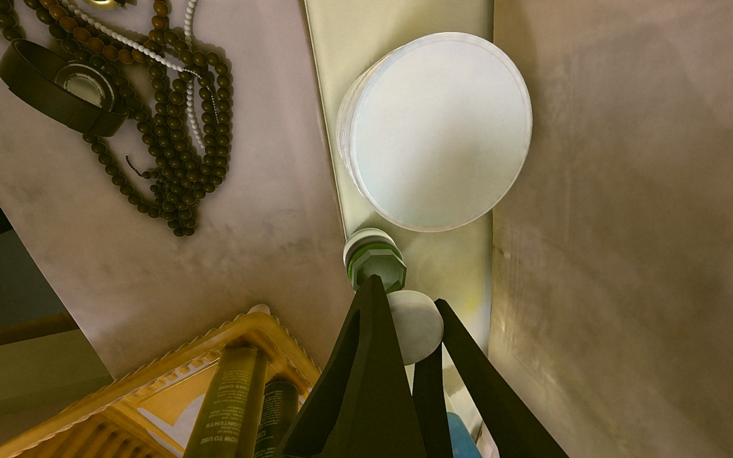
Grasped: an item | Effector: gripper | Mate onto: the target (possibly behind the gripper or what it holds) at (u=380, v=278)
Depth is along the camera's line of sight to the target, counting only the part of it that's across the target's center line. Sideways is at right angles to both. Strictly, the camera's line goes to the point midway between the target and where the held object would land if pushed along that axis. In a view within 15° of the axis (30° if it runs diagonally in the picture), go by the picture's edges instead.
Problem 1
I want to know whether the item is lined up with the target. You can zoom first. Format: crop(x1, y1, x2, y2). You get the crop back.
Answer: crop(320, 240, 480, 400)
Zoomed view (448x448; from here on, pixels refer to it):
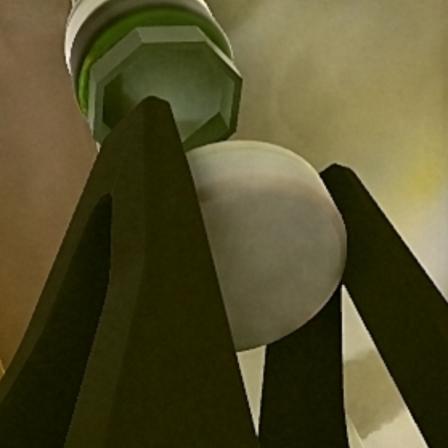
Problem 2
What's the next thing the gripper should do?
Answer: Swing the item's tail end 2° right, pivoting on its leading end. Shift the item 8 mm toward the camera. Then push it straight on.
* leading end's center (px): [223, 229]
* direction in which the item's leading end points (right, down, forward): [-0.16, -0.41, 0.90]
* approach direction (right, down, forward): [-0.18, -0.37, 0.91]
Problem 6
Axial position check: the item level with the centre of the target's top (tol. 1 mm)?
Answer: no
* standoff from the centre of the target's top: 23 mm
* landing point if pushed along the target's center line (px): [185, 141]
